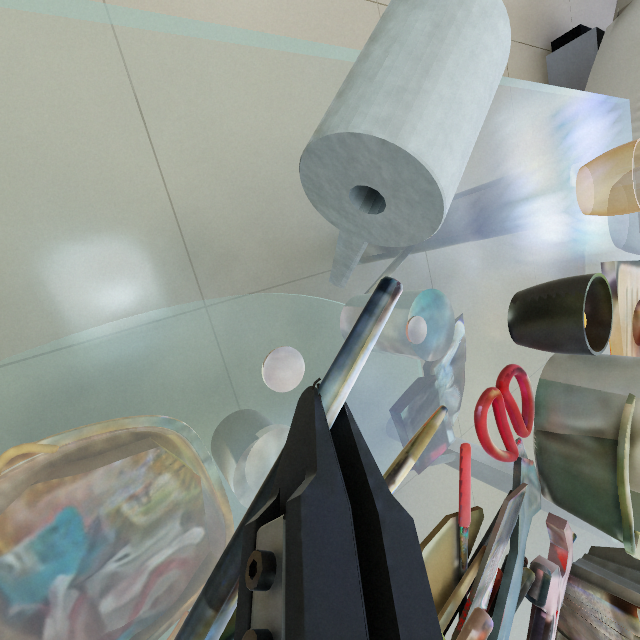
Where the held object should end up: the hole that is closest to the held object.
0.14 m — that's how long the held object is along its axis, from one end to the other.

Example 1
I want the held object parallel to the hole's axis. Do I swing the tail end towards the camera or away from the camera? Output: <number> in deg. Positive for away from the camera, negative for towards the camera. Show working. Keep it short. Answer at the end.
If it were straight, the held object would be seen about 64° from end-on
It's seen about 80° from end-on
Its tail end leans 80 - 64 = 16° away from the camera, so its leading end points towards the camera
So: -16
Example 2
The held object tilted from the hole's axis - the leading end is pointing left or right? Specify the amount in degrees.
Right, 4 degrees
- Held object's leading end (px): (394, 279)
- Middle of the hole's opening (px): (367, 200)
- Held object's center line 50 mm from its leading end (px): (310, 431)
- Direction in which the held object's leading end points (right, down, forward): [0.48, -0.88, -0.04]
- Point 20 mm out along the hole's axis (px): (339, 257)
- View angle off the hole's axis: 54 degrees
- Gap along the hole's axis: 17.9 mm
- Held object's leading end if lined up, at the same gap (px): (342, 250)
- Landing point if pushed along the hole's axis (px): (416, 228)
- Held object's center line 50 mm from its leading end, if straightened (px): (321, 451)
